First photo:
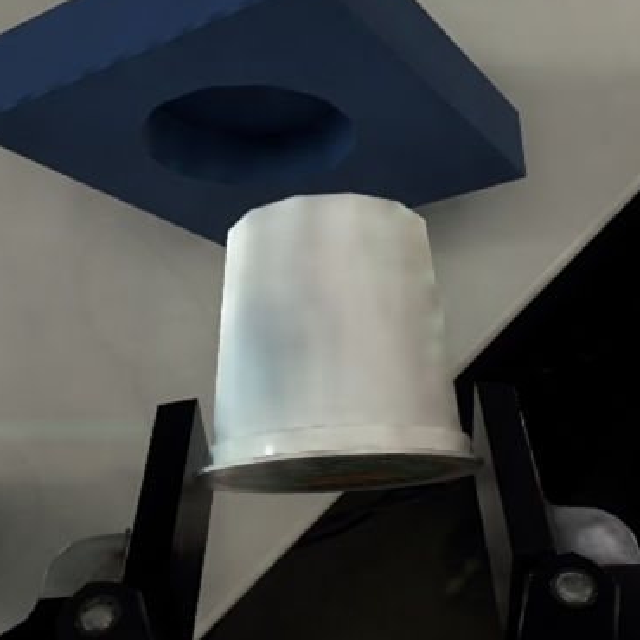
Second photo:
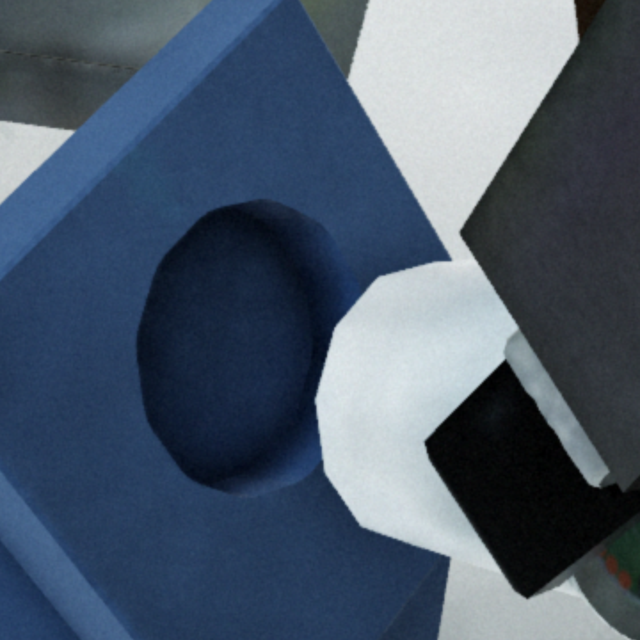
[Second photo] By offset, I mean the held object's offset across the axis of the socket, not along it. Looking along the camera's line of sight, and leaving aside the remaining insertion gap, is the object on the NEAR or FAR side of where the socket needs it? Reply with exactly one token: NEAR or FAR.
FAR
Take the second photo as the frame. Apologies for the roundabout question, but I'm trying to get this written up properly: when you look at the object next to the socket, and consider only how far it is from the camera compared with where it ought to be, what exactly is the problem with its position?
It's too far from the camera
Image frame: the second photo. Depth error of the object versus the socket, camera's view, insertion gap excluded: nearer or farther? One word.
farther
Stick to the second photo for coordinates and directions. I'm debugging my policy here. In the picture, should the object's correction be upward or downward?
Upward
